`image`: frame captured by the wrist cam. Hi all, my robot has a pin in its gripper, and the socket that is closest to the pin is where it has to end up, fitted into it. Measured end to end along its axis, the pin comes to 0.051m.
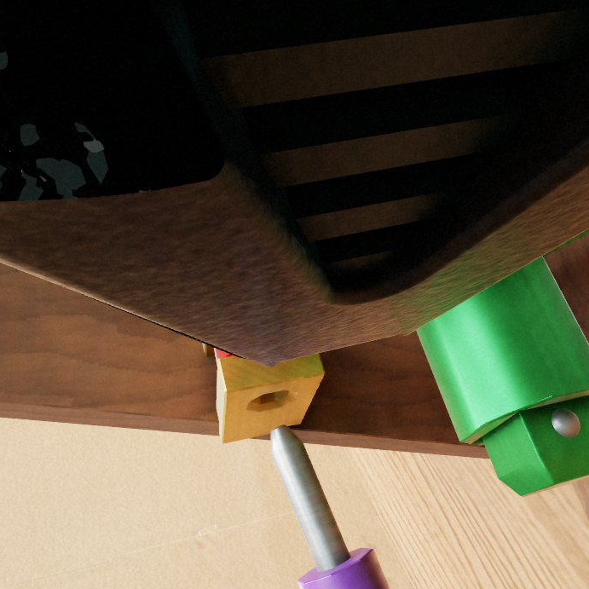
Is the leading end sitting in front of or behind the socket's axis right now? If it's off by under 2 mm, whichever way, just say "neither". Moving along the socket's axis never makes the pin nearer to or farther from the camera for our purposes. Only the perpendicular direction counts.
Behind
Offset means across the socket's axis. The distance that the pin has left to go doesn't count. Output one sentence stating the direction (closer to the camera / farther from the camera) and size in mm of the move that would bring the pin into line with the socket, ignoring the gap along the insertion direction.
Move it 7.0 mm closer to the camera.
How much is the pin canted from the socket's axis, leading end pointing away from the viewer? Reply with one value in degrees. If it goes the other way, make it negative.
-10
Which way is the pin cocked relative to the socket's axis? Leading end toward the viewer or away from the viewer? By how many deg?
Toward, 10°
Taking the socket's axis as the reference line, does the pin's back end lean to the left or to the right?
Right
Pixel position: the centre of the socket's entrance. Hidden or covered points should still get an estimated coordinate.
(271, 400)
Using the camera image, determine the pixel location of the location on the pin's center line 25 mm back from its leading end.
(334, 563)
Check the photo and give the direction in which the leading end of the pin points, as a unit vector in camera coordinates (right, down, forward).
[-0.39, -0.90, 0.18]
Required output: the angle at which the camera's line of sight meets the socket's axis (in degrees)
71°
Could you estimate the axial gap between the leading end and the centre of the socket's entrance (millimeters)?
2.6 mm
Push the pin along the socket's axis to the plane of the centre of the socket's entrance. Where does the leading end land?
(274, 413)
